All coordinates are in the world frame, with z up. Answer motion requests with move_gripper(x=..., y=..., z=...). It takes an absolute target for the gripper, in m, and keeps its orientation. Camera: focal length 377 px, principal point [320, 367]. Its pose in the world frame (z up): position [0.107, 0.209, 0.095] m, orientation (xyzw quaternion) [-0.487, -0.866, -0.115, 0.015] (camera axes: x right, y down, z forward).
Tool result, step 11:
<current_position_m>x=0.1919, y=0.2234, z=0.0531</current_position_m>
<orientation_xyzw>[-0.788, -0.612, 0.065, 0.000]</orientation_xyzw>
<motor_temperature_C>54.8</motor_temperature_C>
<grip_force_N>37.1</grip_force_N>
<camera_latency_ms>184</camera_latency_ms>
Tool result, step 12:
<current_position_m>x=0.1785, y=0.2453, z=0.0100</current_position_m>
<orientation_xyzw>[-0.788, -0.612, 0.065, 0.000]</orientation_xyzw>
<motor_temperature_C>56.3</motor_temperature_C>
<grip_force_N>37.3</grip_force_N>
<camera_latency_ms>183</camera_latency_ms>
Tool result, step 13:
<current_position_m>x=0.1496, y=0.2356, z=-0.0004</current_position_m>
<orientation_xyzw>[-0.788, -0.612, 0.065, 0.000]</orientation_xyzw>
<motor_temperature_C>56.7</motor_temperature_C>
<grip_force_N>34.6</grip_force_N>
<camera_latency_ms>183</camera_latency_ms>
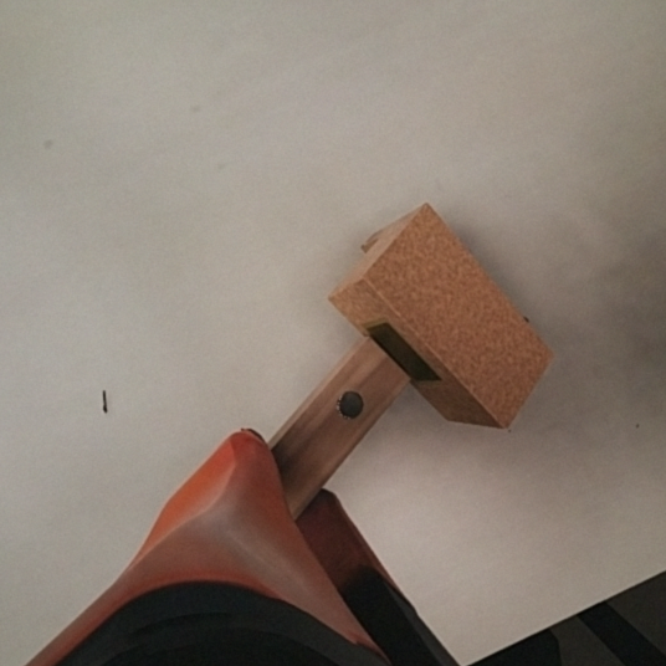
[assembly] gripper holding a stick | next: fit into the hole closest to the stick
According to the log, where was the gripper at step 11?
x=0.1919, y=0.2234, z=0.0531

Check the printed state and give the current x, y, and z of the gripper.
x=0.1496, y=0.2356, z=-0.0004

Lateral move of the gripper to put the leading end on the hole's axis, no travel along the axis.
move_gripper(x=0.1481, y=0.2371, z=0.0053)
